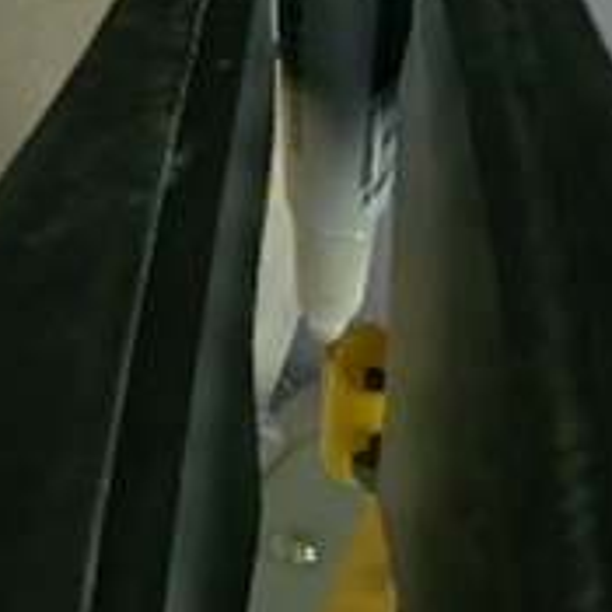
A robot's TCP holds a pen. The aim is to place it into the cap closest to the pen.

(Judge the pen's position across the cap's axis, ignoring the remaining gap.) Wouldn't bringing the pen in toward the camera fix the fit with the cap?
Yes
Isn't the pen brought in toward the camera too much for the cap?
No
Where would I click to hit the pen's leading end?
x=325, y=341
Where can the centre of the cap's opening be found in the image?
x=372, y=358
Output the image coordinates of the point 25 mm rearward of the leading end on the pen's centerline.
x=332, y=239
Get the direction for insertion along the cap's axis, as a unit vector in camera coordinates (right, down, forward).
[0.01, 0.45, 0.89]
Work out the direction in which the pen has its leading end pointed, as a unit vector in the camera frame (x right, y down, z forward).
[0.00, 0.46, 0.89]
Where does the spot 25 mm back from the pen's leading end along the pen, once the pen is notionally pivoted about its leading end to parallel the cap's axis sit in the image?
x=330, y=240
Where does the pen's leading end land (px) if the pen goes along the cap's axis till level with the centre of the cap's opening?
x=325, y=344
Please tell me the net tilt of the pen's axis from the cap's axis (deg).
0.5 deg
